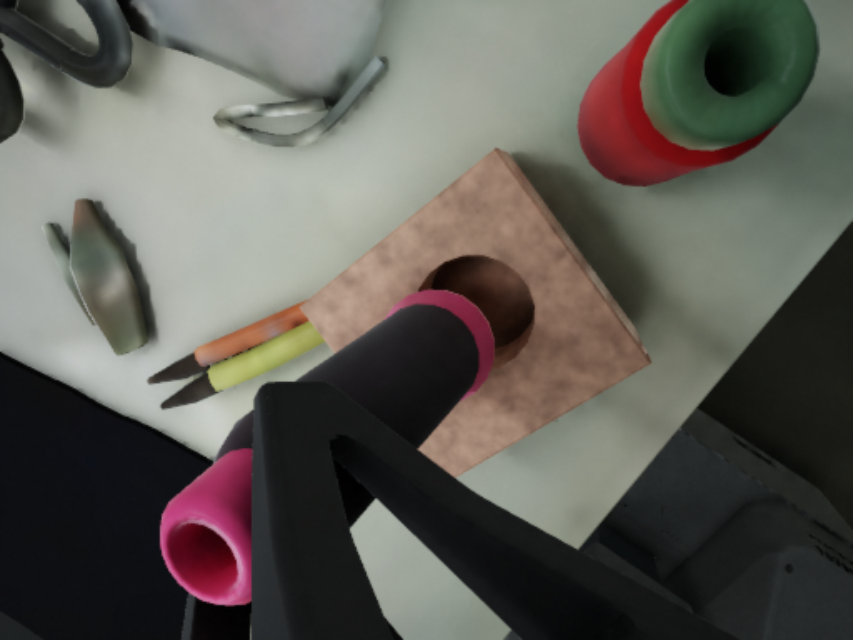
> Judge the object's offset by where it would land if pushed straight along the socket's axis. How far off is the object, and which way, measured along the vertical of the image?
10.3 mm toward the bottom

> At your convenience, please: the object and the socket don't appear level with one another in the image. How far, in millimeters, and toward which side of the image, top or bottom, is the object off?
Toward the bottom, 10.3 mm

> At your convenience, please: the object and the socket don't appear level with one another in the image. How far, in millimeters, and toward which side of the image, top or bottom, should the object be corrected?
Toward the top, 10.3 mm

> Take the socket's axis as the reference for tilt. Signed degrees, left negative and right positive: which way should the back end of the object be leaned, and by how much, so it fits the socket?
+6°

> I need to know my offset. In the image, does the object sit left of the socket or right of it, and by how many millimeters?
Left of it, 11.1 mm

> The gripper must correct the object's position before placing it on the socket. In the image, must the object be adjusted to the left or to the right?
To the right
